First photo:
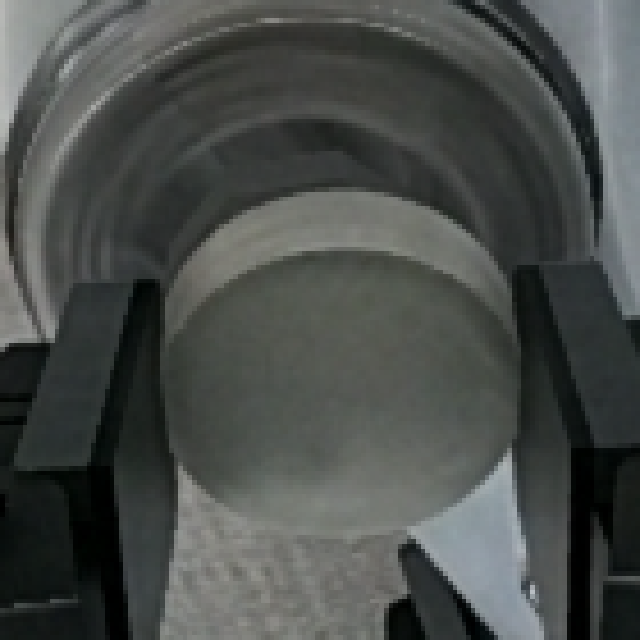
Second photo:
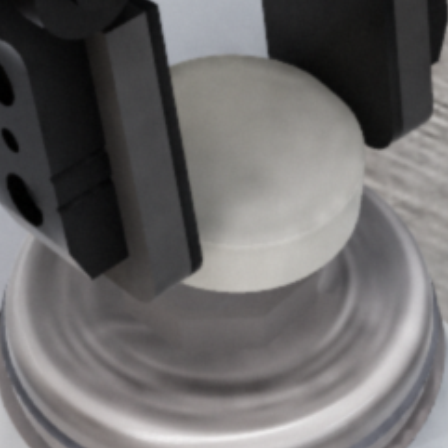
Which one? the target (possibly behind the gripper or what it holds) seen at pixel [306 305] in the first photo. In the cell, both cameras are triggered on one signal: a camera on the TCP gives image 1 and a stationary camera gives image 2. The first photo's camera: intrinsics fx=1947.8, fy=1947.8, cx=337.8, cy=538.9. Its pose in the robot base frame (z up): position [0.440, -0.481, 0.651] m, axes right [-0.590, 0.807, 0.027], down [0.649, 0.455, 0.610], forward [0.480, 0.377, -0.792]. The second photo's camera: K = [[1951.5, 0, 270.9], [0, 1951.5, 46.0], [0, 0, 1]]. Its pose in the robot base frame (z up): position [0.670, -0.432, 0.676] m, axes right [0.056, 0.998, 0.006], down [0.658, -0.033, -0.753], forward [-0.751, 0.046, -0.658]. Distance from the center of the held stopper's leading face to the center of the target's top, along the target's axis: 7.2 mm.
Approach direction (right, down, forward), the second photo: [-0.01, 0.75, 0.66]
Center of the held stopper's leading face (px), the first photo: (339, 344)
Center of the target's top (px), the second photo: (218, 245)
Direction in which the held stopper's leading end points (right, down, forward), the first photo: [-0.03, -0.67, 0.74]
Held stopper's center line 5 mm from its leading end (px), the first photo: (340, 380)
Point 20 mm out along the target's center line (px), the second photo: (216, 124)

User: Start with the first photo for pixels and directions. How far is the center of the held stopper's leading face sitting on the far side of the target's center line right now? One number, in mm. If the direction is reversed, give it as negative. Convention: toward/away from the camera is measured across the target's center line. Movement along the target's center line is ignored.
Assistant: 0

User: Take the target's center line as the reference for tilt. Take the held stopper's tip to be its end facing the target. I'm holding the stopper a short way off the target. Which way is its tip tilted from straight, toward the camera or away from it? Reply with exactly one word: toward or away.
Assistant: toward
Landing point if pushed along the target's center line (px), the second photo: (233, 232)
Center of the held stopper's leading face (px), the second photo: (233, 191)
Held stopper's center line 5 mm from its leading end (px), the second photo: (234, 162)
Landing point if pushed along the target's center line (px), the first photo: (337, 300)

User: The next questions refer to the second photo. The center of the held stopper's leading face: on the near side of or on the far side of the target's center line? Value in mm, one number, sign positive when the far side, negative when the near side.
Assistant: 2

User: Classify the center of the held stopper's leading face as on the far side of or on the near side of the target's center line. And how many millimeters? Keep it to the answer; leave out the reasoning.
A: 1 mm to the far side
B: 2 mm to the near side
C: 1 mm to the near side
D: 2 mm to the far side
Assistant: D
